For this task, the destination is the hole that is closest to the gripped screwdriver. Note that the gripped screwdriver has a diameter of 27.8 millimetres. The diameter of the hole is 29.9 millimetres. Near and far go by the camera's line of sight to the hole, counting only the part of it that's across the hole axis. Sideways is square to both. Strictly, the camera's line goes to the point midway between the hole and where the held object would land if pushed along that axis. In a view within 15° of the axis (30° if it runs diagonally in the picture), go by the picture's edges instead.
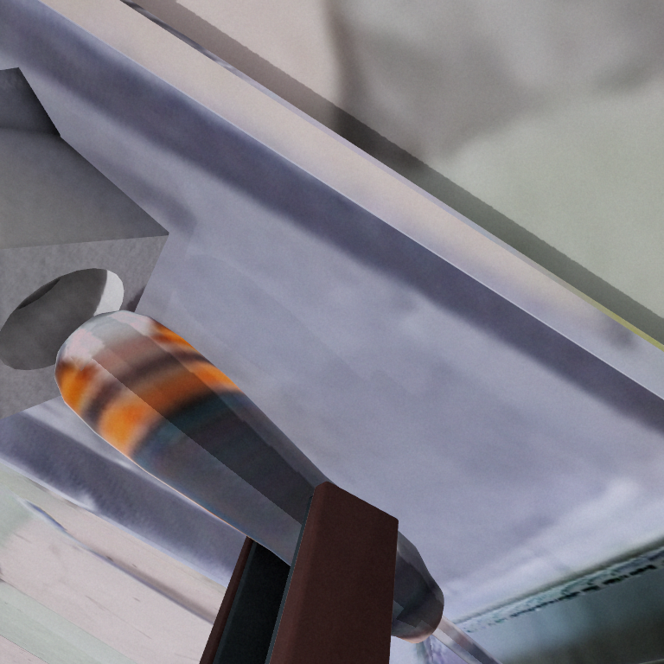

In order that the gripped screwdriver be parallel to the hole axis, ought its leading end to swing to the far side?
yes

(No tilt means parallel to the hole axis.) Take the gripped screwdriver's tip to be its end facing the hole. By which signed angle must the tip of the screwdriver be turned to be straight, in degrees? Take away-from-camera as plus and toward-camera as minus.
+15°
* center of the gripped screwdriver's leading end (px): (78, 333)
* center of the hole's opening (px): (66, 320)
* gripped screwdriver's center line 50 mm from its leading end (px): (247, 470)
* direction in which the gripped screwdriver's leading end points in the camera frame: [-0.75, -0.66, -0.11]
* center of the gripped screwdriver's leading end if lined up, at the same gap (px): (79, 332)
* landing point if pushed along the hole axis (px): (66, 320)
